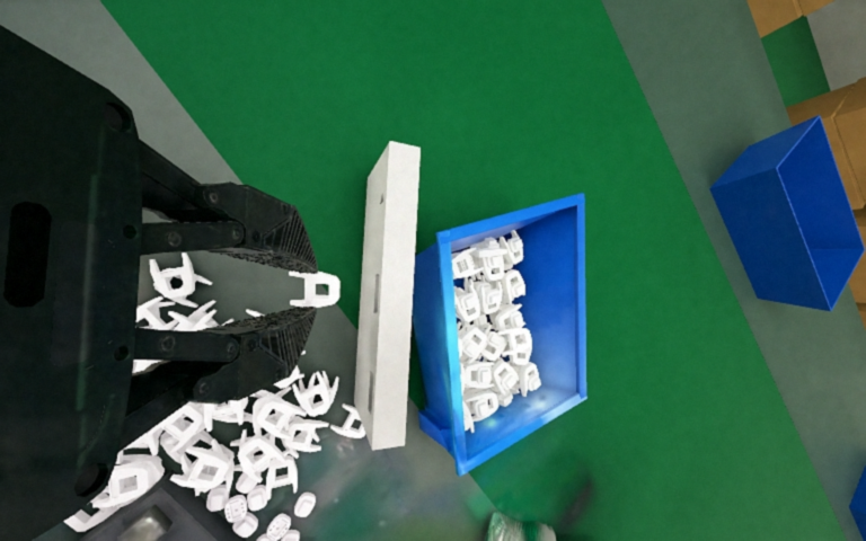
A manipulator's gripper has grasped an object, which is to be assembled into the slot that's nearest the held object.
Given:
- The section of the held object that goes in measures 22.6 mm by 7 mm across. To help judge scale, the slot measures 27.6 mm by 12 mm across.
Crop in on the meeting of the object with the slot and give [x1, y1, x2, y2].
[270, 220, 420, 370]
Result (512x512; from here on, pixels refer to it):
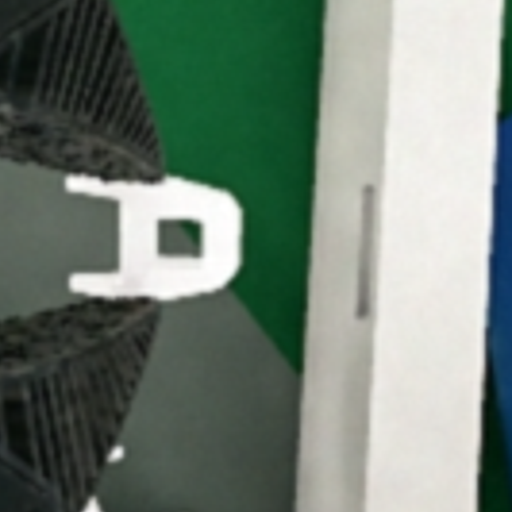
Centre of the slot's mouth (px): (365, 253)
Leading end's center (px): (238, 240)
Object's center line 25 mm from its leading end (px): (96, 235)
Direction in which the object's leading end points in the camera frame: [0.99, 0.05, 0.15]
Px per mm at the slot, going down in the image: 4.9
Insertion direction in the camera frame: [0.93, 0.06, 0.37]
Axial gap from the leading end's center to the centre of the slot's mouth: 26 mm
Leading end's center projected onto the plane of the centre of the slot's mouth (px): (377, 246)
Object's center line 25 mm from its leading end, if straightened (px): (92, 235)

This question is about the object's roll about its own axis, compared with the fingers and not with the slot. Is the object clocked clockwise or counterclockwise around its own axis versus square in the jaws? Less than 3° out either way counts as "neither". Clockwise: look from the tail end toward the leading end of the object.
Clockwise

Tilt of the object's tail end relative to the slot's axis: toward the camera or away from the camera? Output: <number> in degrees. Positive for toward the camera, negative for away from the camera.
-13

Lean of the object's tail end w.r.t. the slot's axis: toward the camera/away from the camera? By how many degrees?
Away, 13°

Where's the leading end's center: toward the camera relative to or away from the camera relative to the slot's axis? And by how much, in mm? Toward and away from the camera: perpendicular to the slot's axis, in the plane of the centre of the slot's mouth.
Unclear from this view: somewhere between 24 mm toward and 8 mm toward. I'd look again from closer, or from another side.

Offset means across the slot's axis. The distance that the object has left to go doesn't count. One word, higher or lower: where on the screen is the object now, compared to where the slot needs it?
higher

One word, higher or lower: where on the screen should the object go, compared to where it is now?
lower

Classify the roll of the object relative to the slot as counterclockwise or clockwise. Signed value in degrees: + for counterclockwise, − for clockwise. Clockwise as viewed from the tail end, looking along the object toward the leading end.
-16
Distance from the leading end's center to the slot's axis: 11 mm
